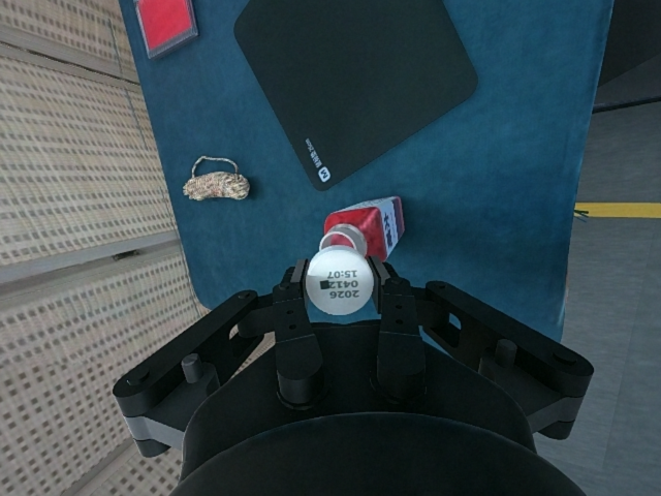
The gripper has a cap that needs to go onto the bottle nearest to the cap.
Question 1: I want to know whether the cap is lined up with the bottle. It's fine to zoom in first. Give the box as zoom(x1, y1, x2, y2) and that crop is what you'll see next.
zoom(290, 190, 440, 340)
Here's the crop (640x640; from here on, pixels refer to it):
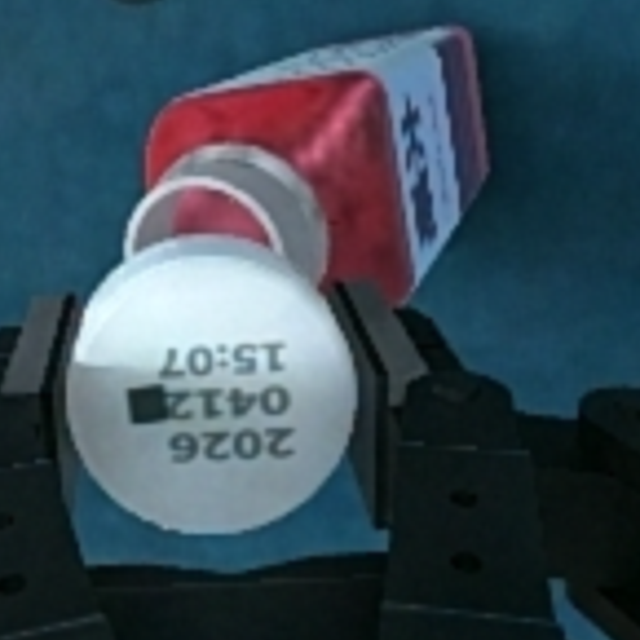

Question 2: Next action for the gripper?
Swing the cap's back end 24 degrees left and 8 degrees down in the image, pivoting on its leading end. Shift the cap 18 mm left and 1 mm up in the image. Then slide it straight on.
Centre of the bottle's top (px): (202, 262)
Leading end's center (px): (207, 365)
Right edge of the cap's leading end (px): (340, 372)
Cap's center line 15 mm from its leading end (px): (211, 396)
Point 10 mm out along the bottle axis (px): (181, 277)
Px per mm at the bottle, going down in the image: 4.9
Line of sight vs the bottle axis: 28 degrees
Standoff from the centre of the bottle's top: 42 mm
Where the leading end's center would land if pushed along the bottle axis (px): (292, 281)
